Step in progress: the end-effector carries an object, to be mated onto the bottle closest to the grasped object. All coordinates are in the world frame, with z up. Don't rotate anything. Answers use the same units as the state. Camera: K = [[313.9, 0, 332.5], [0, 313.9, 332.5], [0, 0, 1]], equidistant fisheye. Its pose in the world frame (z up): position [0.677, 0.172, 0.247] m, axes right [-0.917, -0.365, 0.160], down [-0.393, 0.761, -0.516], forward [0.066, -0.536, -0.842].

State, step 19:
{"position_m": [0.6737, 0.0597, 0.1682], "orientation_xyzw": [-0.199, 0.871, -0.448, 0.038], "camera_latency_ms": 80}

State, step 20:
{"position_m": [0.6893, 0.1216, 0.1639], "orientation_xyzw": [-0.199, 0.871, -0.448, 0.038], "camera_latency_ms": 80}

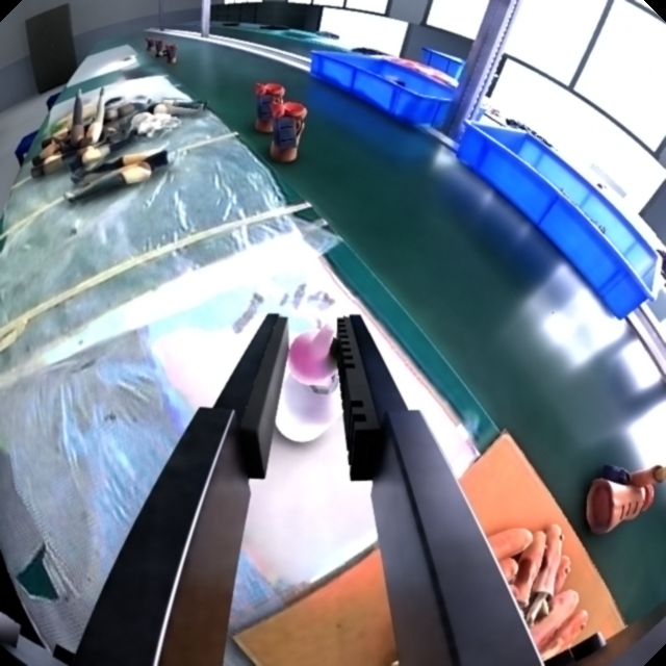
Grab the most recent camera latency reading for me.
80 ms

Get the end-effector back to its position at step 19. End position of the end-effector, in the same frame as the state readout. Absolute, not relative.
[0.6737, 0.0597, 0.1682]

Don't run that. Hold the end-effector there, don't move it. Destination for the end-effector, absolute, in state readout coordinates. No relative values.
[0.6893, 0.1216, 0.1639]
